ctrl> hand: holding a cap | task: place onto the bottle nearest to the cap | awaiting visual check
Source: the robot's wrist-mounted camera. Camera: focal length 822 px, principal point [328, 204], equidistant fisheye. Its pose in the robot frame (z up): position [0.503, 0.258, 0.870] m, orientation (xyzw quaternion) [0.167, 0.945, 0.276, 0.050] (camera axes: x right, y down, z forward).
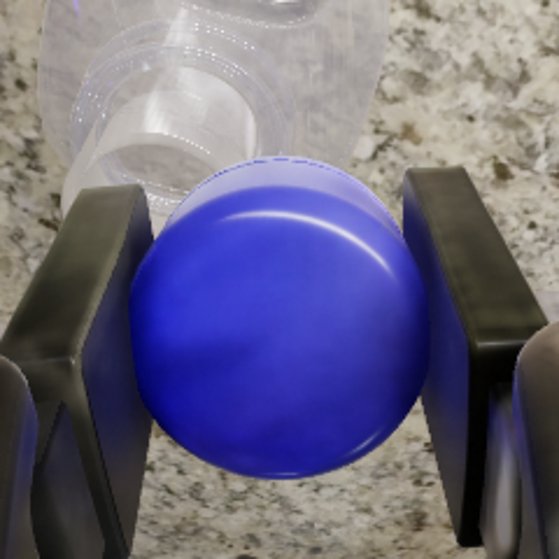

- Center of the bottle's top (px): [154, 217]
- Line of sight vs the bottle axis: 35 degrees
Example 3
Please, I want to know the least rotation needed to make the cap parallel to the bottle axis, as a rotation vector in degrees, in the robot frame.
[-20, 10, 0]
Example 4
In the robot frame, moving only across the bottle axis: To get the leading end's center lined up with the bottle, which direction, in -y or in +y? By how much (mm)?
8.1 mm -y
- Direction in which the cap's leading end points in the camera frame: [-0.04, -0.18, 0.98]
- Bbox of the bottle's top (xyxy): [62, 133, 248, 292]
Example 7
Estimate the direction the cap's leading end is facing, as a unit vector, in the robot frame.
[0.17, 0.34, -0.92]
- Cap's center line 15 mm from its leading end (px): [279, 323]
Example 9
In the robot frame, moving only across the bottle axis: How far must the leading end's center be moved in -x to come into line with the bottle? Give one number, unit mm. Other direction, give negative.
-15.2
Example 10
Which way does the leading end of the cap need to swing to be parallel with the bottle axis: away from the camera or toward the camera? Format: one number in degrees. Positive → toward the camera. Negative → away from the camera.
22
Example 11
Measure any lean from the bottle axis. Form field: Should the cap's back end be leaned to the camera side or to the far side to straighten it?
The back end should be leaned 22° to the far side.
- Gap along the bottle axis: 10.5 mm
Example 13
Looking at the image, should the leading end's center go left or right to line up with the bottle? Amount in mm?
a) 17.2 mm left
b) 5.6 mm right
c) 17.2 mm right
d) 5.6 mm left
a
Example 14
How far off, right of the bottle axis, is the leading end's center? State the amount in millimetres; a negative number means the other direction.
17.2
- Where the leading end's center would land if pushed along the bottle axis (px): [285, 233]
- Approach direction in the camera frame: [0.00, -0.54, 0.84]
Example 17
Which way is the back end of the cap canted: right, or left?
It's canted left.
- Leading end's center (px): [281, 283]
